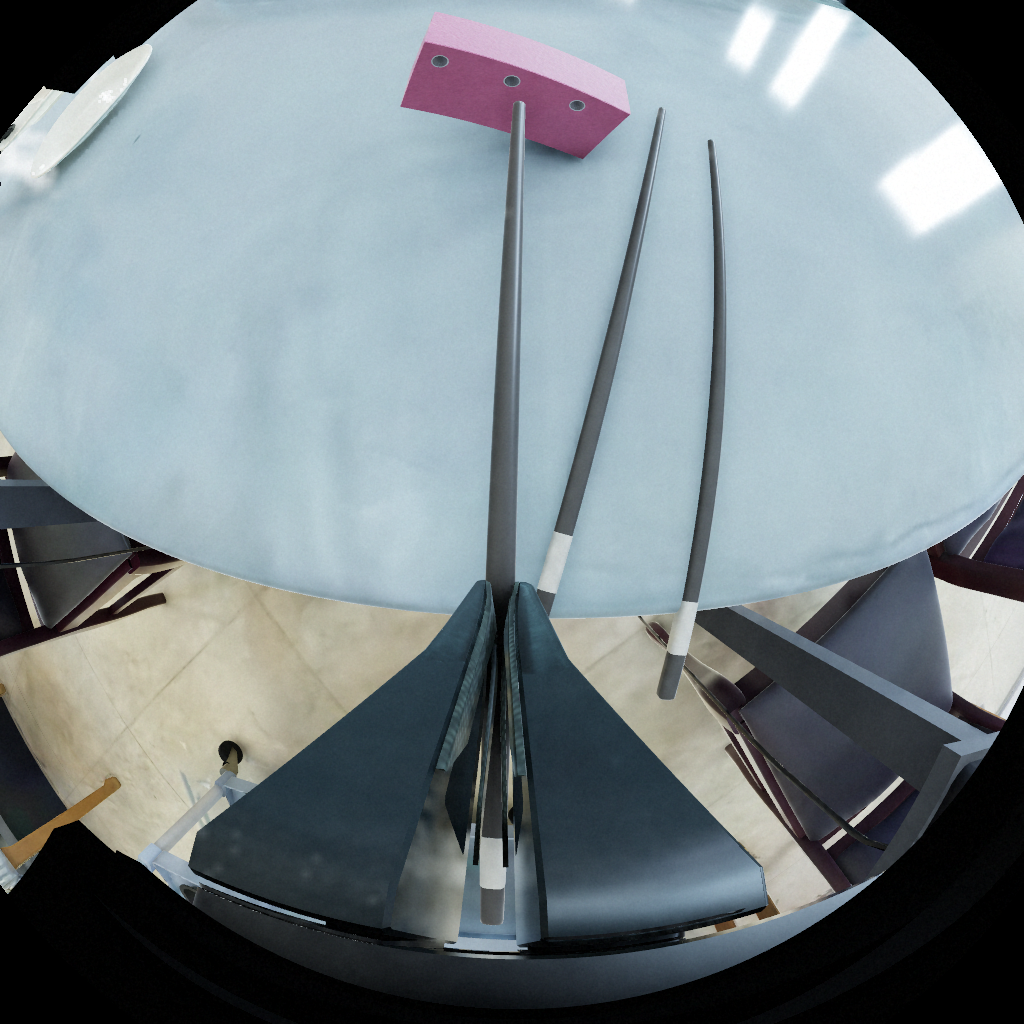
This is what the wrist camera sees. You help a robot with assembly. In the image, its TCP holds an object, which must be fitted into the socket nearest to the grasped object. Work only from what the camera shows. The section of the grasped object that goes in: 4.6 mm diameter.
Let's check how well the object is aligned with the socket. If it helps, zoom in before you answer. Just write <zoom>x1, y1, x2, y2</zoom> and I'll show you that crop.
<zoom>460, 50, 580, 170</zoom>
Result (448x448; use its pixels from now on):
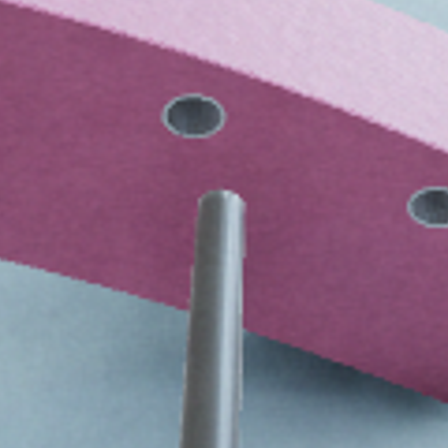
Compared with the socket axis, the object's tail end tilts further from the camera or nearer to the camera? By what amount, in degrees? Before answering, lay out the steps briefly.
Leading end at (220, 201)
30 mm back along its center line: (212, 379)
If it were straight, that would be at (212, 396)
The difference has a component of 16.2 px nearer to the camera
At about 7.38 px/mm, that's 16.2 / 7.38 = 2.2 mm
Its tail end leans asin(2.2 / 30) = 4° that way, so its leading end points further from the camera
Answer: 4° nearer
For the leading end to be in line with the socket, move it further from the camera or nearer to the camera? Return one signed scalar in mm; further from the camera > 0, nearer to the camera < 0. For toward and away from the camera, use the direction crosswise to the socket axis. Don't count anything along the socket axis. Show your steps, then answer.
Leading end at (220, 201), socket at (193, 116)
Gap along the axis ≈ 19.4 mm
Pushed straight in, it lands at (225, 99)
Its miss has a component of 18.6 px nearer to the camera
Scale that way ≈ 6.82 px/mm
Offset = 18.6 / 6.82 = 2.7 mm
Answer: +2.7
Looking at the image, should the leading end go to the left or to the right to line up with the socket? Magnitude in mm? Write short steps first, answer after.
Leading end at (220, 201), socket at (193, 116)
Gap along the axis ≈ 19.4 mm
Pushed straight in, it lands at (225, 99)
Its miss has a component of 30.5 px to the right
Scale that way ≈ 9.91 px/mm
Offset = 30.5 / 9.91 = 3.1 mm
Answer: 3.1 mm left
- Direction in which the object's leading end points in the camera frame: [0.03, -1.00, 0.03]
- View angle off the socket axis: 36°
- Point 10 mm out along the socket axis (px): (190, 167)
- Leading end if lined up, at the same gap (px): (187, 218)
